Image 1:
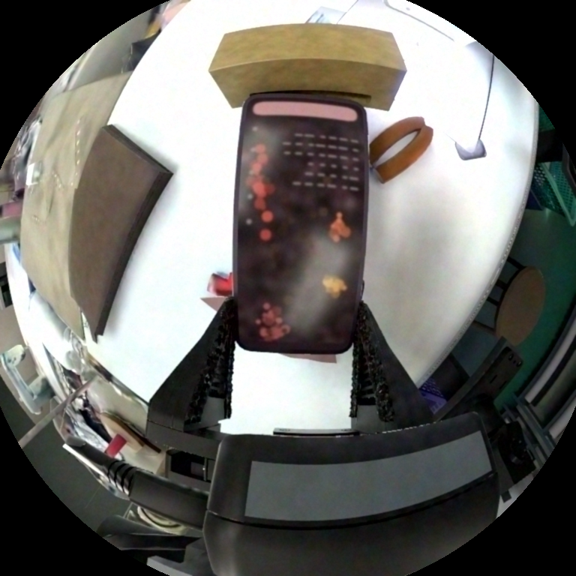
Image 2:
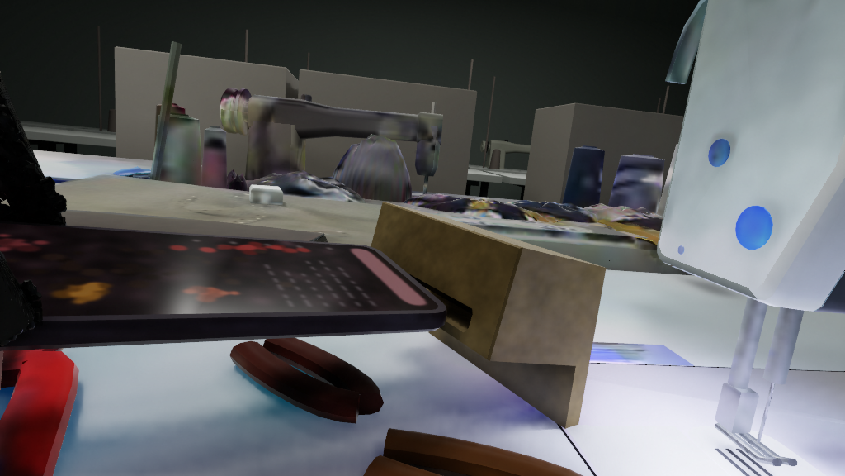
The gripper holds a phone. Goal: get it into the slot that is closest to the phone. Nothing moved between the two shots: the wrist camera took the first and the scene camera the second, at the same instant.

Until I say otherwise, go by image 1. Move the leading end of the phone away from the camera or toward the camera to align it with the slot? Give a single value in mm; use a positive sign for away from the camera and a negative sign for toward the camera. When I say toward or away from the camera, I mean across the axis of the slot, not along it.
2.6
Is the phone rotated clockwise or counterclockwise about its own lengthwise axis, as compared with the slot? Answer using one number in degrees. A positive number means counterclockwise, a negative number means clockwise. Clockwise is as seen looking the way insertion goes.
-7
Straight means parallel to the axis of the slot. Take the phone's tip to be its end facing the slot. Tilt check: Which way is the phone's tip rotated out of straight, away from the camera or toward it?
The tip is rotated 7° toward the camera.
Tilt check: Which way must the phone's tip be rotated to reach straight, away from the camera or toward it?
The tip must be rotated 7° away from the camera.
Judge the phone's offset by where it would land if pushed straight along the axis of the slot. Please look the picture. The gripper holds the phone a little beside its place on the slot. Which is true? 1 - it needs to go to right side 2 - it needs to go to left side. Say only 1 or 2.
1
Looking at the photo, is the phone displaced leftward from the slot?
Yes
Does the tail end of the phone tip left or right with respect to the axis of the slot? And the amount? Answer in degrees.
Right, 1°
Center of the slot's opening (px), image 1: [309, 94]
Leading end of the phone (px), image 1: [305, 96]
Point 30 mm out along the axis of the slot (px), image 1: [308, 128]
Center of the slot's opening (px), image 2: [418, 291]
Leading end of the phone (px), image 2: [409, 282]
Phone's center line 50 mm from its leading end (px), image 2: [299, 280]
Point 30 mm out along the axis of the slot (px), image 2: [358, 282]
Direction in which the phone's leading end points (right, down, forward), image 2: [0.84, 0.07, 0.54]
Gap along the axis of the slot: 4.4 mm
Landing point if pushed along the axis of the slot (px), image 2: [417, 283]
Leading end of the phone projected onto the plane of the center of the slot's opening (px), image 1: [305, 92]
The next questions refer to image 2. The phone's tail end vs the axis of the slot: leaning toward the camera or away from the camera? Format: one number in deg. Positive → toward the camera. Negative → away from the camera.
-1
